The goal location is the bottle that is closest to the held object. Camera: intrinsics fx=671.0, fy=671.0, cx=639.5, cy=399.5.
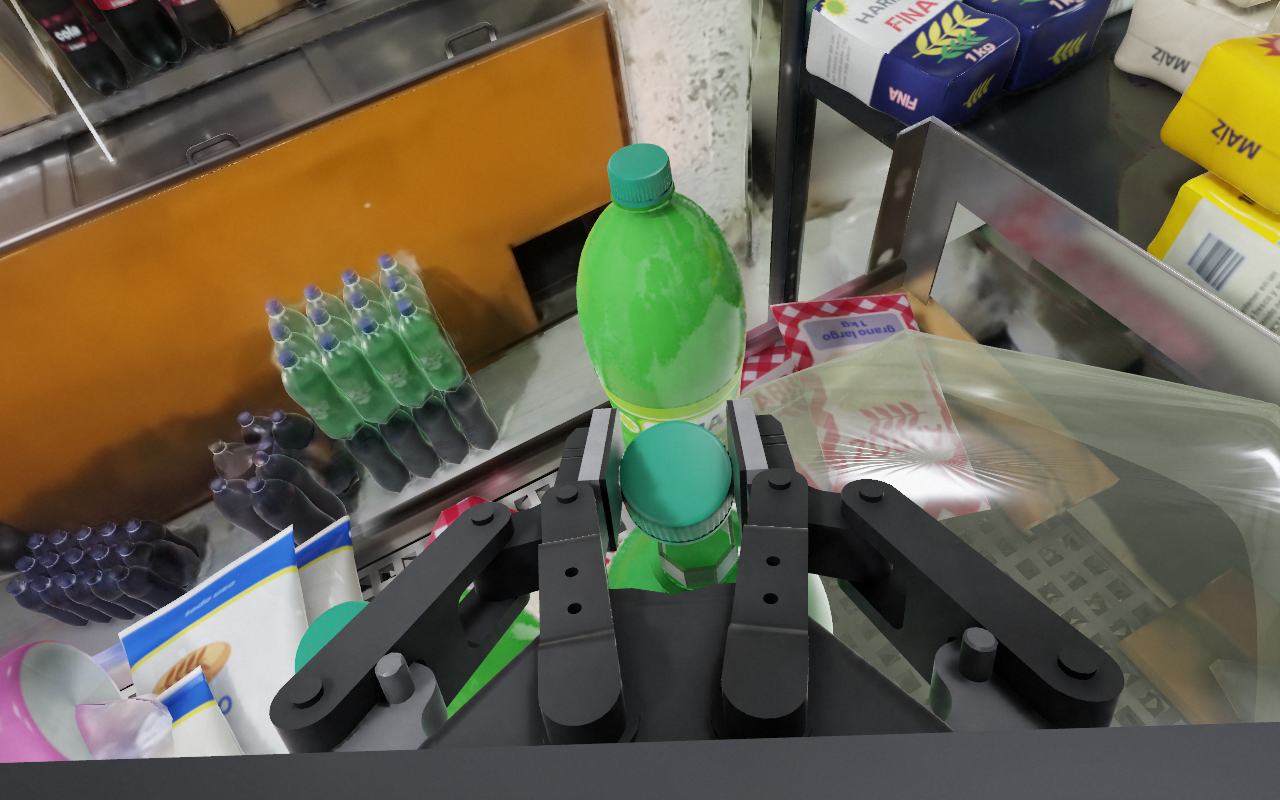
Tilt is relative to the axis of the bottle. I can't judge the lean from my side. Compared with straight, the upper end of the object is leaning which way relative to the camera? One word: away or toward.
toward

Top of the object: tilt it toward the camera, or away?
Away

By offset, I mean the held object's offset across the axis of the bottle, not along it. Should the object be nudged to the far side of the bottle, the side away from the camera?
No

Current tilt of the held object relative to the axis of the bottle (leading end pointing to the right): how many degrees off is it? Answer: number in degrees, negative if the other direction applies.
0

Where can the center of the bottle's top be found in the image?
(695, 534)

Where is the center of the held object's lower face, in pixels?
(678, 490)

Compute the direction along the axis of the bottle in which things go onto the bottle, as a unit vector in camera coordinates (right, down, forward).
[0.14, 0.58, 0.80]

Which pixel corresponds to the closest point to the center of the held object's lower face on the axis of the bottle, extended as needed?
(688, 494)
